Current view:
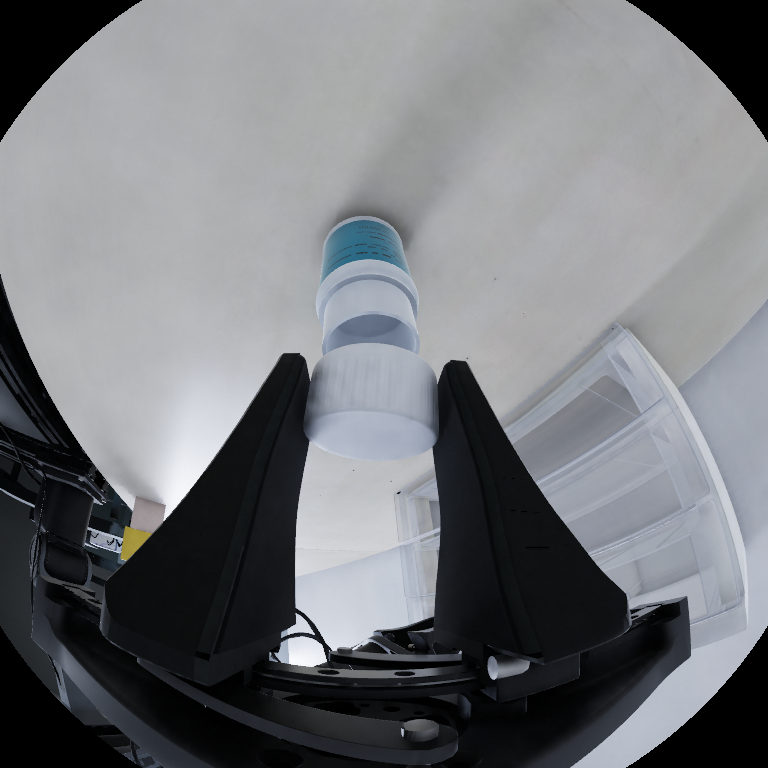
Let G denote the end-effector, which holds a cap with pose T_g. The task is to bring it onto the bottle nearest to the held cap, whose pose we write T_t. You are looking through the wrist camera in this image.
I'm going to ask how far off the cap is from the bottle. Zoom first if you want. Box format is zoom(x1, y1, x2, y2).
zoom(220, 270, 440, 490)
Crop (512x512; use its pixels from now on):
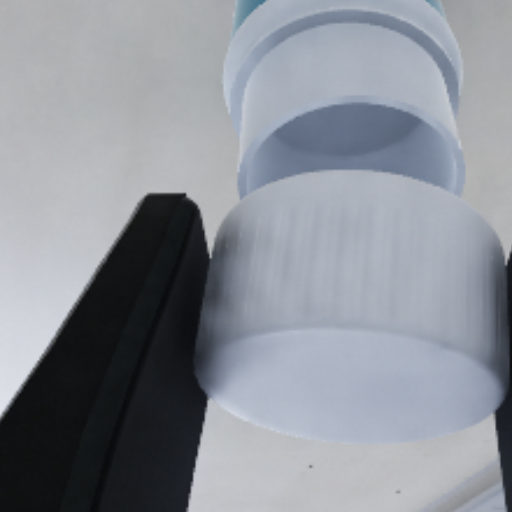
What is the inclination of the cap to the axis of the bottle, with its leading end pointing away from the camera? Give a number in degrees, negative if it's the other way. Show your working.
If it were straight, the cap would be seen about 51° from end-on
It's seen about 57° from end-on
Its back end leans 57 - 51 = 6° further from the camera, so its leading end points nearer to the camera
Answer: -6
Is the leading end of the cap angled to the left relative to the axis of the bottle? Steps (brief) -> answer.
Leading end at (359, 261)
10 mm back along its center line: (354, 333)
If it were straight, that would be at (365, 328)
The difference has a component of 11.8 px to the left
At about 8.64 px/mm, that's 11.8 / 8.64 = 1.4 mm
Its back end leans asin(1.4 / 10) = 8° that way, so its leading end points to the right
Answer: no
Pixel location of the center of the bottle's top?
(352, 185)
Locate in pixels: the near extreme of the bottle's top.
(344, 94)
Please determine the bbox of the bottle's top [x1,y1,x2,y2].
[237, 95, 465, 258]
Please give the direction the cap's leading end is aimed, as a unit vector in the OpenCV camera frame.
[0.04, -0.84, 0.54]
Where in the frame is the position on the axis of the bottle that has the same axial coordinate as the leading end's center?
(358, 259)
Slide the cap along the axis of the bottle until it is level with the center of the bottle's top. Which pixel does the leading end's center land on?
(352, 187)
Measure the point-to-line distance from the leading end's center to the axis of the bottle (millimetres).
0.4 mm
